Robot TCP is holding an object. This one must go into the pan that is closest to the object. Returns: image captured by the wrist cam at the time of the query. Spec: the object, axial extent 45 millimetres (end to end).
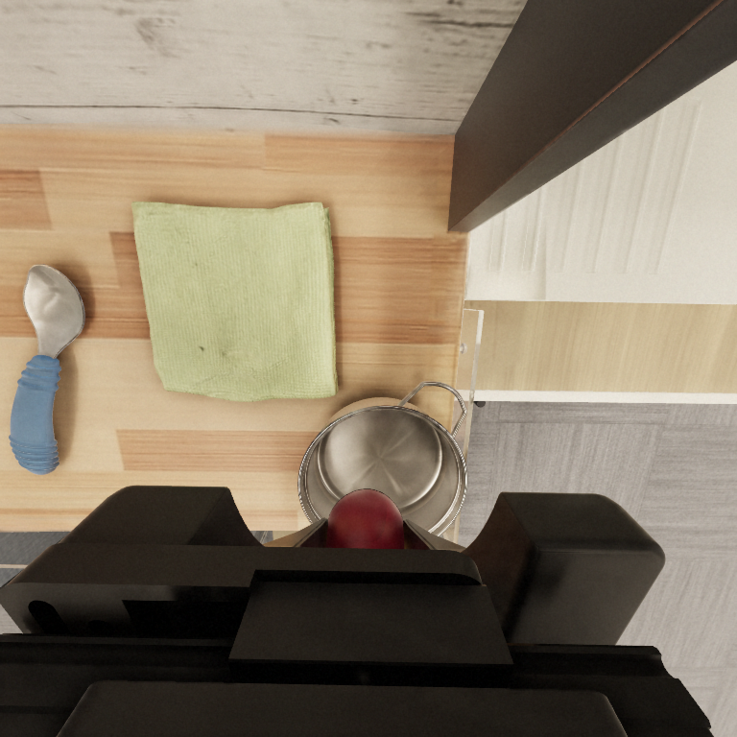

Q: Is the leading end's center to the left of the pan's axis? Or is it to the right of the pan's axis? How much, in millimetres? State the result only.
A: 11 mm left
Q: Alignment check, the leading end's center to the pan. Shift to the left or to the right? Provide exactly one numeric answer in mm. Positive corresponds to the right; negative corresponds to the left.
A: 11
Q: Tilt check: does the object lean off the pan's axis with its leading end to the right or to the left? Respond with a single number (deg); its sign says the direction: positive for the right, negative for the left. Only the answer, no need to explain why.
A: 0
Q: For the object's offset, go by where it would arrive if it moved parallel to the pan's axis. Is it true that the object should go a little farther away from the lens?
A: No
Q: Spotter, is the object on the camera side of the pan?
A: No
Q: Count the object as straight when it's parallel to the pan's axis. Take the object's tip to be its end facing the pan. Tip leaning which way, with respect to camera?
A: Away from the camera.
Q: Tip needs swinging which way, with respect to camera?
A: Toward the camera.
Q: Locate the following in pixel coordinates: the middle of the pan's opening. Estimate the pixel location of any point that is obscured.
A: (383,487)
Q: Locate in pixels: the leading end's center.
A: (364,526)
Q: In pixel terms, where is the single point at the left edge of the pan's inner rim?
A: (299,490)
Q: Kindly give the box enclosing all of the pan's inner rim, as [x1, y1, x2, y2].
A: [300, 409, 464, 554]
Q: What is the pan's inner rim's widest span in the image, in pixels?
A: 165
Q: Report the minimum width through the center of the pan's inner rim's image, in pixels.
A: 144
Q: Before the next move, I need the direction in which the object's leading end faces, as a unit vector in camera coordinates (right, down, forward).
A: [0.00, -0.01, 1.00]
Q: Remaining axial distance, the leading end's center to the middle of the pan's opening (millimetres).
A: 11 mm
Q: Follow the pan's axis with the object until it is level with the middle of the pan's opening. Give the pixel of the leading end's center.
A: (364,511)
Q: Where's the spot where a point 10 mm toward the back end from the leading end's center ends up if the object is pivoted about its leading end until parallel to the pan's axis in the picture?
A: (364,541)
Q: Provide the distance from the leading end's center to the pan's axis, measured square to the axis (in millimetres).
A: 20
